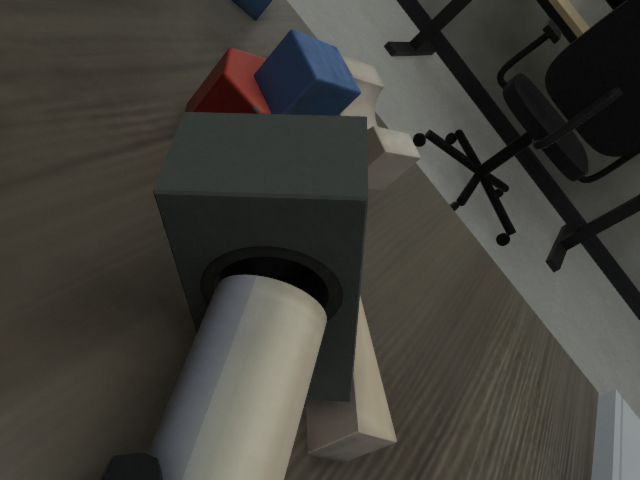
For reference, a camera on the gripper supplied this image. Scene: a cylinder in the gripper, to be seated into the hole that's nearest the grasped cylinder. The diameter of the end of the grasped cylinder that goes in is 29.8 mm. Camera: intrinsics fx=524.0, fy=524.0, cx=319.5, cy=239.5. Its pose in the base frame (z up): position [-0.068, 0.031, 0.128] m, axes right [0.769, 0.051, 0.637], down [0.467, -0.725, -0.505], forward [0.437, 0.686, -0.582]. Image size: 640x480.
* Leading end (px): (272, 303)
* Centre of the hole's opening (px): (271, 294)
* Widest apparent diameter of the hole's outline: 115 px
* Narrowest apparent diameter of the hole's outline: 69 px
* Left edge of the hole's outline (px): (213, 286)
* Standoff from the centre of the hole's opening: 5 mm
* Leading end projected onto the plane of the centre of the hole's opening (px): (274, 289)
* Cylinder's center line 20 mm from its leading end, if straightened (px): (262, 372)

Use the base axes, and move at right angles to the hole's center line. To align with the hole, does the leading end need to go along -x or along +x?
+x

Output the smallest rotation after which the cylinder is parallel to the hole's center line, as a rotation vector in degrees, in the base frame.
[-15, 0, 3]

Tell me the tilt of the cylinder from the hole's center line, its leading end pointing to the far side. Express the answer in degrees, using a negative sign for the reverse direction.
-12

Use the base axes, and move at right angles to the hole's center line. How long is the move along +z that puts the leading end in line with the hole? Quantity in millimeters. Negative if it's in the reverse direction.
-2

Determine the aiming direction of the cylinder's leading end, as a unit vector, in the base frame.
[0.05, 0.96, 0.26]

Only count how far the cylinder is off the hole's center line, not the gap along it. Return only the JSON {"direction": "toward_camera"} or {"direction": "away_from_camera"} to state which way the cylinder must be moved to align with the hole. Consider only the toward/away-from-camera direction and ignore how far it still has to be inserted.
{"direction": "away_from_camera"}

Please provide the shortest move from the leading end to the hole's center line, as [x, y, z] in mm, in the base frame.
[0.9, 0.0, -2.4]
